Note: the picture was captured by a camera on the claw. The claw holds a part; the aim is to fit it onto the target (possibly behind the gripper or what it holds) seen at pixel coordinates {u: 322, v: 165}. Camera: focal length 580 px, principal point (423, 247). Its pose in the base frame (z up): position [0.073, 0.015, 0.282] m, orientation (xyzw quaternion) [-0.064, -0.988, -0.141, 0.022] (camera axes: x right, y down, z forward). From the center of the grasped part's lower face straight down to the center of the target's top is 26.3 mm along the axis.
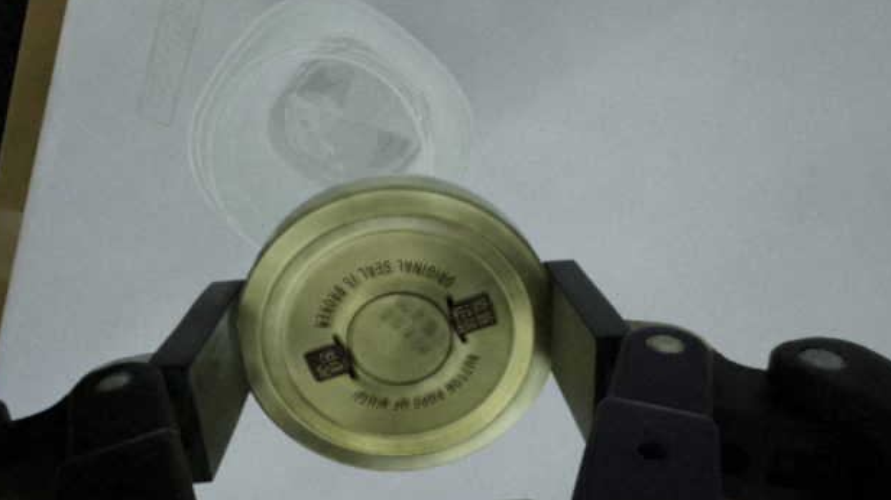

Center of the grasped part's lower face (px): (398, 318)
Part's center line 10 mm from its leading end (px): (399, 341)
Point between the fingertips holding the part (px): (398, 299)
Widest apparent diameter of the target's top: 236 px
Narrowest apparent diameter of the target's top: 225 px
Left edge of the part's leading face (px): (246, 321)
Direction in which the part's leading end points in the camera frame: [-0.05, -0.35, 0.94]
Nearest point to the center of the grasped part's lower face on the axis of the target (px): (308, 183)
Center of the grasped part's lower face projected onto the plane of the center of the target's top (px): (396, 279)
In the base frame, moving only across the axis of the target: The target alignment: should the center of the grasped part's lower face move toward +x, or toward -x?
+x
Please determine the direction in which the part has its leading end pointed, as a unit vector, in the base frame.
[-0.02, -0.07, -1.00]
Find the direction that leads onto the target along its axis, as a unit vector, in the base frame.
[0.00, 0.00, -1.00]
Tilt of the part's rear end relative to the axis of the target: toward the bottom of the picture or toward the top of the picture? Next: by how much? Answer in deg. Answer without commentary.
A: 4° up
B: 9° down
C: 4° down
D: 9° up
C
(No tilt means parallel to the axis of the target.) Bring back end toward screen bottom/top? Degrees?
Toward screen top, 4°
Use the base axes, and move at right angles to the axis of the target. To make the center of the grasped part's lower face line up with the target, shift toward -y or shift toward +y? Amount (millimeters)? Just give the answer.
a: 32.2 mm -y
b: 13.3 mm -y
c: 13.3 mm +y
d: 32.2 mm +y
a
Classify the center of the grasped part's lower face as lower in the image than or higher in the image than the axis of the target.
Lower
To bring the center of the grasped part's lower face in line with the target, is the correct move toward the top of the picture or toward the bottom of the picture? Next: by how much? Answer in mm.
Up, 30.2 mm
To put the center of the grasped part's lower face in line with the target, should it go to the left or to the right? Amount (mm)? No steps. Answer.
Left, 17.9 mm
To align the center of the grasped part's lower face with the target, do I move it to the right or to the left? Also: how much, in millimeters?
Left, 17.9 mm
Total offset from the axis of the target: 35.1 mm
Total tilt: 4°
